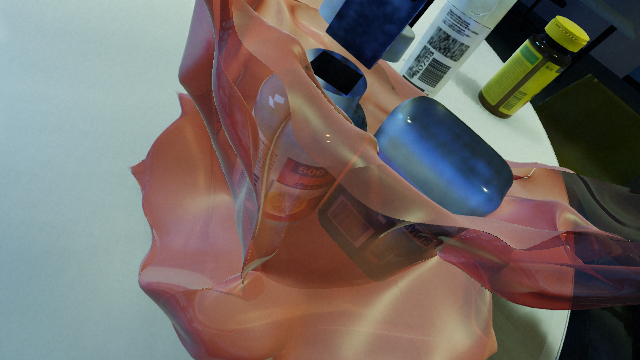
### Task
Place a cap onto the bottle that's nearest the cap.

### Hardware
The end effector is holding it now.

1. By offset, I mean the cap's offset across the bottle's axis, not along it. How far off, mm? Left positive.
-2.2 mm
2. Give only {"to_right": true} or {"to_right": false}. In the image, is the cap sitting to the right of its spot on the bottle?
{"to_right": true}
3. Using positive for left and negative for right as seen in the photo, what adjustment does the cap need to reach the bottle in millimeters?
+2.2 mm
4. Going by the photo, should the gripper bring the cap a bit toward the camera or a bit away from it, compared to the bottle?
A bit toward the camera, 10.1 mm.
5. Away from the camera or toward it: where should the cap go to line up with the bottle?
Toward it
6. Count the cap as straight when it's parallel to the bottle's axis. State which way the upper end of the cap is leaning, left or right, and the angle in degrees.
Right, 3 degrees
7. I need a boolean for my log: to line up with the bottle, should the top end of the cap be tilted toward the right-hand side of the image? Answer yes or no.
no
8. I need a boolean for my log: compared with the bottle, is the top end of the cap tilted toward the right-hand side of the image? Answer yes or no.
yes
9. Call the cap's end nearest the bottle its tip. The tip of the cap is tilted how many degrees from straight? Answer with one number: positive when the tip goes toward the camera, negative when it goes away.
+12°
